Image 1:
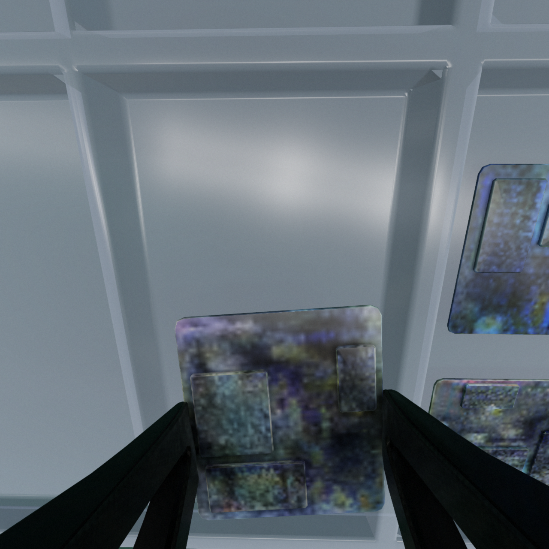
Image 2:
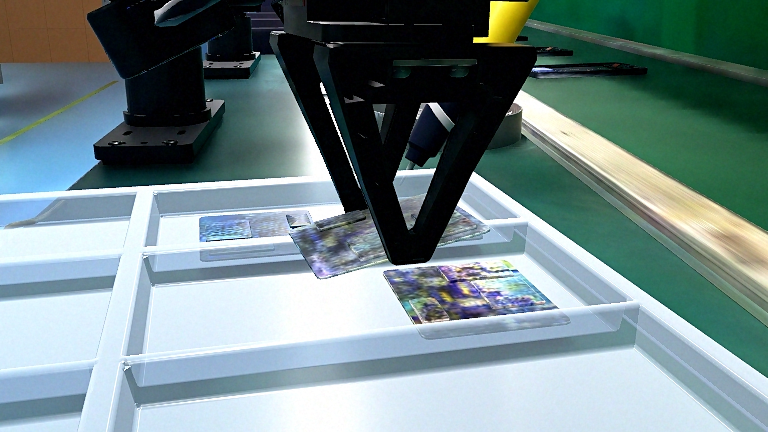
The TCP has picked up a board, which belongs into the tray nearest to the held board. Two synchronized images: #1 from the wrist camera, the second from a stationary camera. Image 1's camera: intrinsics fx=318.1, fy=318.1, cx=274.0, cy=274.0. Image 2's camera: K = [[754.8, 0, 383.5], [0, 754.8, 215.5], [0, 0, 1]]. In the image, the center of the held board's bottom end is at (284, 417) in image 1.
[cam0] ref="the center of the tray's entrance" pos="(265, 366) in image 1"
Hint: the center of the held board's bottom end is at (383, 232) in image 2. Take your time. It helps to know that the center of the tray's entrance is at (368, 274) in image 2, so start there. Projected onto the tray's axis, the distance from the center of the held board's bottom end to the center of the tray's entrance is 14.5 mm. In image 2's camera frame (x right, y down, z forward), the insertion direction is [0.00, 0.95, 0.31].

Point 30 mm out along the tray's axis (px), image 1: (259, 441)
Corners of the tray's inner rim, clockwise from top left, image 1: (75, 68), (450, 63), (376, 541), (162, 536)
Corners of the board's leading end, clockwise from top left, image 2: (287, 232), (435, 193), (493, 231), (318, 281)
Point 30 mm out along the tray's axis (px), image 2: (368, 199)
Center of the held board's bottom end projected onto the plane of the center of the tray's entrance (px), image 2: (383, 266)
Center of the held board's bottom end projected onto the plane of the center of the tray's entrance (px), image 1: (284, 385)
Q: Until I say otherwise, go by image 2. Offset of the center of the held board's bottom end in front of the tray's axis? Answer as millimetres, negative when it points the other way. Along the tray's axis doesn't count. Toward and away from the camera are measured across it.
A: -8
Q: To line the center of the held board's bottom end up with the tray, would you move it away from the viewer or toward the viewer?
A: Toward
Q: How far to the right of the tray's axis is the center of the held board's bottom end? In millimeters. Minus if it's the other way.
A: 6
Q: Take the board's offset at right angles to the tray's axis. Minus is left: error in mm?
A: 6 mm
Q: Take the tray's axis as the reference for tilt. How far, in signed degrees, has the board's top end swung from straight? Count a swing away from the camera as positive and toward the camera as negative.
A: -2°
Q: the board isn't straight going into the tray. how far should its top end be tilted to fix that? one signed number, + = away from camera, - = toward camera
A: +2°
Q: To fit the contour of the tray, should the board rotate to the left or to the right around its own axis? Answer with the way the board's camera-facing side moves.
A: Left
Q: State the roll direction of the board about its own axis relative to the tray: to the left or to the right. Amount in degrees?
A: 4° right
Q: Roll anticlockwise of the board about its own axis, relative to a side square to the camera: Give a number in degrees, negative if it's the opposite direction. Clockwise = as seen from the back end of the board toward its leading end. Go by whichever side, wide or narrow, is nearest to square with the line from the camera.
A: 14
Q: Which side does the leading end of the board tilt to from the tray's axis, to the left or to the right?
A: Right
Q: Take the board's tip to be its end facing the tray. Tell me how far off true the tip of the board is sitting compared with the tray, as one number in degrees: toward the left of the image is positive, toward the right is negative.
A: -10°
